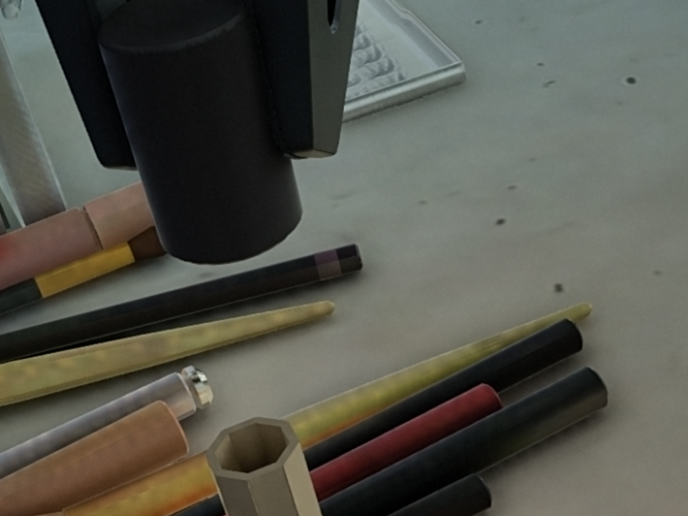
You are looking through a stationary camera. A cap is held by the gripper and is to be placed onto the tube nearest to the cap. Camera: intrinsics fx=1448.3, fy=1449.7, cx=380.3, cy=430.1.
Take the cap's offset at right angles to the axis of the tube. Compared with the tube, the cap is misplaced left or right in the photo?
Right
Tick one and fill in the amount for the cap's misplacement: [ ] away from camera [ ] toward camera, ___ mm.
Toward camera, 5.2 mm
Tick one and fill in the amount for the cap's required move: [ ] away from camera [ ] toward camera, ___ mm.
Away from camera, 5.2 mm
